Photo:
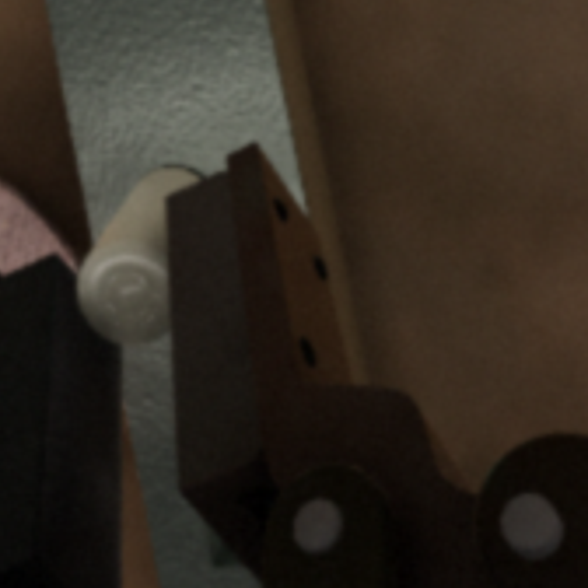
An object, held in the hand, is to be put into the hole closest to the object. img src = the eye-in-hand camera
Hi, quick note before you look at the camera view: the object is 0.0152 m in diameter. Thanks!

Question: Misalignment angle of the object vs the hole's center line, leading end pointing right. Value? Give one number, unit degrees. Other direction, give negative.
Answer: -5
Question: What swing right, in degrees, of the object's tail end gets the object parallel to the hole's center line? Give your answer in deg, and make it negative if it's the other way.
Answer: -5
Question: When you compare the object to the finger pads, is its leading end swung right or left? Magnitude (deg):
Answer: 2° left
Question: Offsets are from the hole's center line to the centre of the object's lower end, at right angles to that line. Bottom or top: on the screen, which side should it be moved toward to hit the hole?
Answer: bottom
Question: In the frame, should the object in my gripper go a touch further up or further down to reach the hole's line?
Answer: down
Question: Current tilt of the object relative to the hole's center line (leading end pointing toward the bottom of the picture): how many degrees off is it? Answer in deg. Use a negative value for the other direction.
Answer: -1
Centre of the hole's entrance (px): [176, 213]
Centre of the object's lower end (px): [172, 210]
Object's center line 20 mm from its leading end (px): [152, 249]
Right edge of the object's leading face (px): [216, 212]
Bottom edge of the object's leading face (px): [173, 254]
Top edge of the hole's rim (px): [176, 164]
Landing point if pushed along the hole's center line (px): [184, 197]
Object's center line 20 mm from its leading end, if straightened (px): [141, 245]
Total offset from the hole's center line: 3 mm
